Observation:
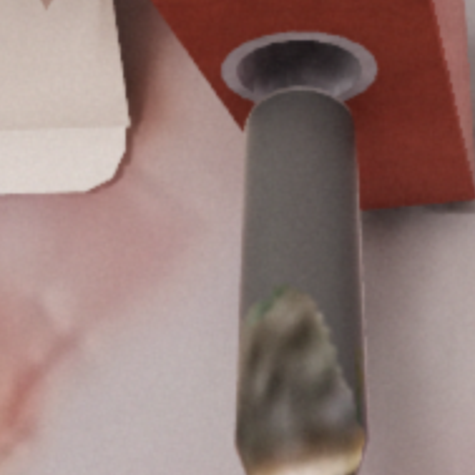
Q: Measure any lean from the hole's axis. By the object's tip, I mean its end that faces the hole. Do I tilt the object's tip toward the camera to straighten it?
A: Yes.
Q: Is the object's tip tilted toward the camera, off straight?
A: No.
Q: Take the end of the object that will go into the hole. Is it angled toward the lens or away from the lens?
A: Away from the lens
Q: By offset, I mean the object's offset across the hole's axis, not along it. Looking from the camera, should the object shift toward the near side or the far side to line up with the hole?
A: Near side
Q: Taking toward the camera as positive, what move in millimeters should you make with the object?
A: 8.4 mm
